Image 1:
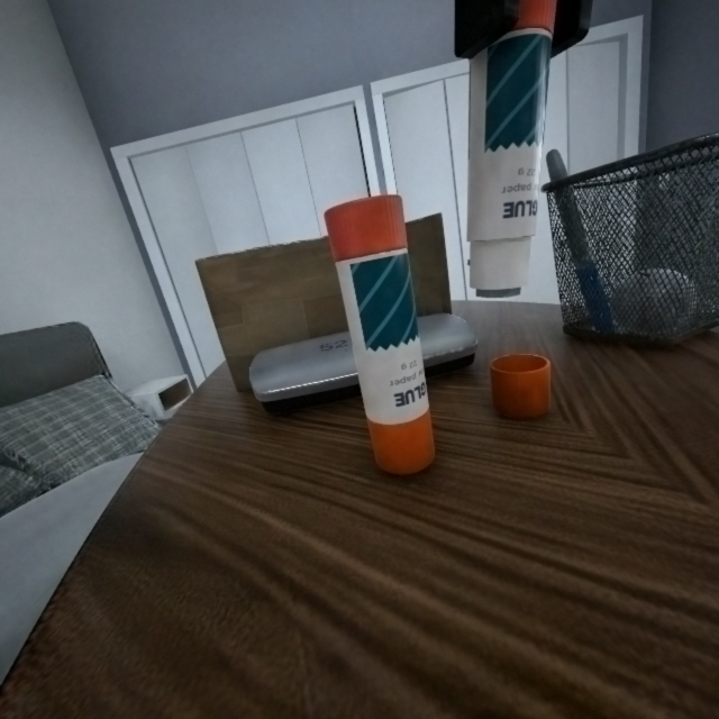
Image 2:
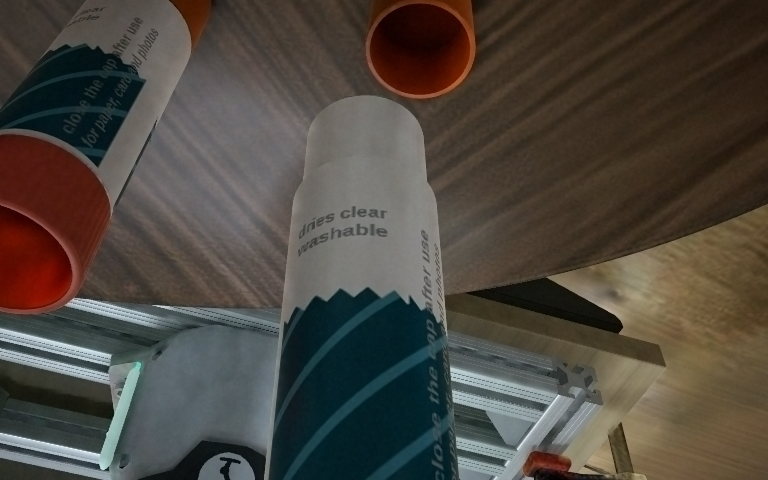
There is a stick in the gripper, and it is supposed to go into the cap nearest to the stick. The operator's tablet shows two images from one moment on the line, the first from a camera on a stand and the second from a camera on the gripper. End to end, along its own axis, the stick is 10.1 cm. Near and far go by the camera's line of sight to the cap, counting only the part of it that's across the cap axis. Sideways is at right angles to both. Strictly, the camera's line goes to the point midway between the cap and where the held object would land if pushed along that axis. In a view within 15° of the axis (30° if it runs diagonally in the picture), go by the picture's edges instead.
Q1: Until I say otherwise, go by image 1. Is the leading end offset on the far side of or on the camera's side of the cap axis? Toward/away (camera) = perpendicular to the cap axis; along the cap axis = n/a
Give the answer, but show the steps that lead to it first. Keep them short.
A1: Image 1: leading end at x=497, y=294, cap at x=518, y=362
Image 2: leading end at x=365, y=131, cap at x=419, y=50
Let g be the gap along the axis, d the offset away from image 1's camera, and s the offset to the right in image 1
s ≈ -7.4 mm
In image 1 it looks 30.7 mm out along the axis: 0.94 g + 0.35 d + 0.01 s = 30.7
In image 2 it looks 16.1 mm out along the axis: 0.47 g - 0.59 d + 0.66 s = 16.1
Solving: g = 35.5 mm, d = -7.3 mm
=> camera's side
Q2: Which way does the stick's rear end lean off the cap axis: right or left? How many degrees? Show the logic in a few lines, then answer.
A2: Leading end at x=497, y=294
50 mm back along its center line: x=503, y=164
If it were straight, that would be at x=489, y=168
The difference has a component of 14.3 px right
At about 2.88 px/mm, that's 14.3 / 2.88 = 5.0 mm
Its rear end leans asin(5.0 / 50) = 6° that way, so its leading end points left
=> right, 6°
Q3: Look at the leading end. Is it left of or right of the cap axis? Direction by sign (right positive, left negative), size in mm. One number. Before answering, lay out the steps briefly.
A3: Leading end at x=497, y=294, cap at x=518, y=362
Gap along the axis ≈ 35.6 mm
Pushed straight in, it lands at x=501, y=368
Its miss has a component of 17.0 px left
Scale that way ≈ 2.31 px/mm
Offset = 17.0 / 2.31 = 7.4 mm
=> -7.4
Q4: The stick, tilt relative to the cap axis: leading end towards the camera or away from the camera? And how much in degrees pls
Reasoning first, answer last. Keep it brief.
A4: If it were straight, the stick would be seen about 81° from end-on
It's seen about 80° from end-on
Its rear end leans 81 - 80 = 1° towards the camera, so its leading end points away from the camera
=> away, 1°
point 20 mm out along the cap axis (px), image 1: x=516, y=322
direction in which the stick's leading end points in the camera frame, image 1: [0.10, 0.94, 0.34]
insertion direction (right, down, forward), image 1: [0.19, 0.94, 0.29]
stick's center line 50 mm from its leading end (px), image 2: x=363, y=328
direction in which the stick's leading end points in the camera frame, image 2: [-0.01, -0.72, 0.69]
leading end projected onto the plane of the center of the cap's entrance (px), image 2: x=376, y=47
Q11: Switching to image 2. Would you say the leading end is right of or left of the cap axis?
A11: left
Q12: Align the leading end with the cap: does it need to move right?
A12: yes
